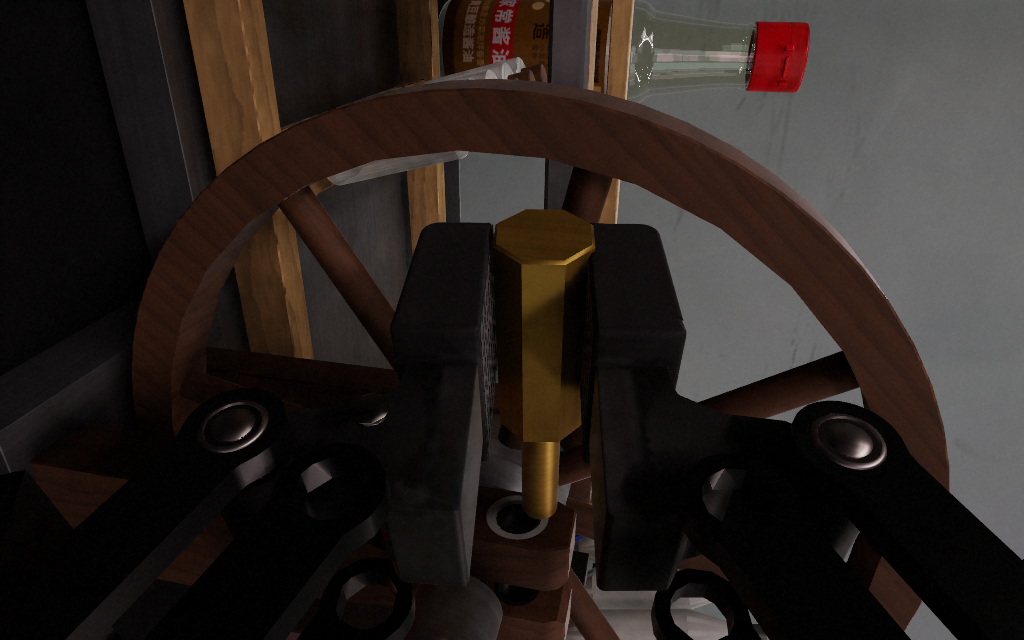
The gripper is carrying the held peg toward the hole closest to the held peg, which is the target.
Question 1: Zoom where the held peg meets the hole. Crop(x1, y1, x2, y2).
crop(340, 260, 660, 580)
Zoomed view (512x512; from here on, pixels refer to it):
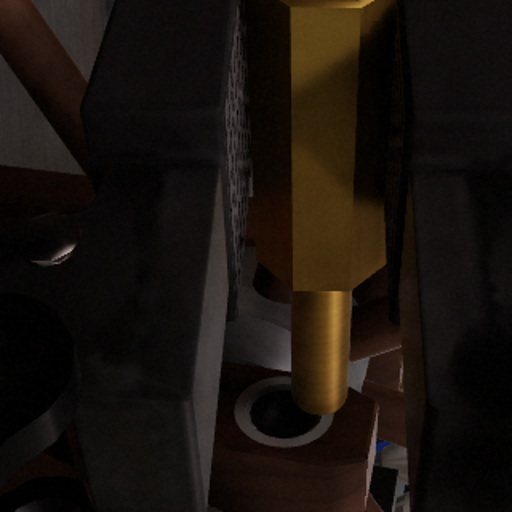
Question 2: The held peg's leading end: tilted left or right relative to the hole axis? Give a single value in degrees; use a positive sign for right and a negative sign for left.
0
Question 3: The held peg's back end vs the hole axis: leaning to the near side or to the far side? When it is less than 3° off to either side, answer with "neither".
near side
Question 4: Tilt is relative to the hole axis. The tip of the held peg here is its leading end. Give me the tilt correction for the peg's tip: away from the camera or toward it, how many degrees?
Toward the camera, 13°
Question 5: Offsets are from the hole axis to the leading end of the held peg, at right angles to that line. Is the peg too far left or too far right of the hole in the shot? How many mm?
Right, 3 mm
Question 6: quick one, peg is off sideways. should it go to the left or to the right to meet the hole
to the left
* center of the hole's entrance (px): (284, 411)
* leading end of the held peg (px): (319, 396)
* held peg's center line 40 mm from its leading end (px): (325, 35)
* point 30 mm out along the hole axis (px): (277, 116)
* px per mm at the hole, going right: 11.1
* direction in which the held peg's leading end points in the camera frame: [0.02, 0.77, 0.64]
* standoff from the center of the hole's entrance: 2 mm
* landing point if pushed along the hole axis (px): (319, 413)
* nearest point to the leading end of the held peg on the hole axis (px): (283, 395)
